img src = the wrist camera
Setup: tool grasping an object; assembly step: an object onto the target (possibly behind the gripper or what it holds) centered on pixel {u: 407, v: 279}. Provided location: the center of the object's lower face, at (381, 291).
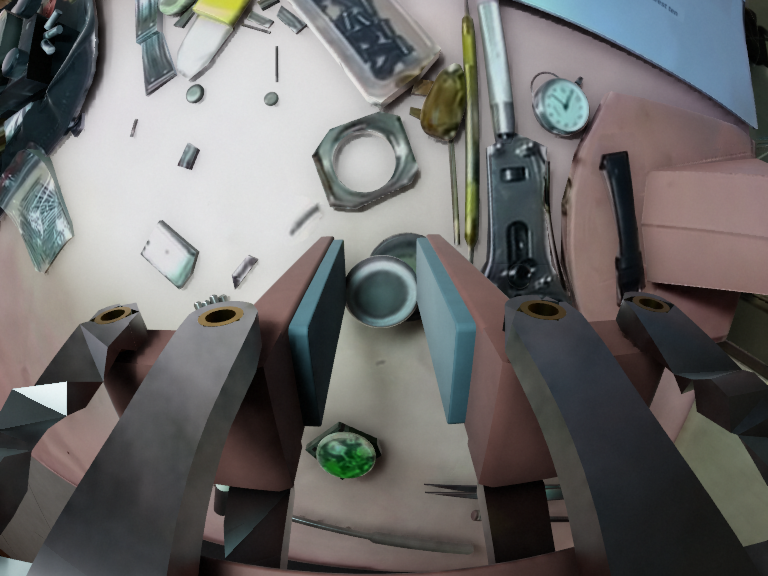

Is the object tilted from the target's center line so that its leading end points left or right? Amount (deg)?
0°
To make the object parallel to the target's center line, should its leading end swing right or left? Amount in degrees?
0°
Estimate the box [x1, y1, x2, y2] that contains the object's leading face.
[343, 254, 419, 324]
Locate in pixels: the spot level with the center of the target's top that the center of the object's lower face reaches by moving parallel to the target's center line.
(381, 279)
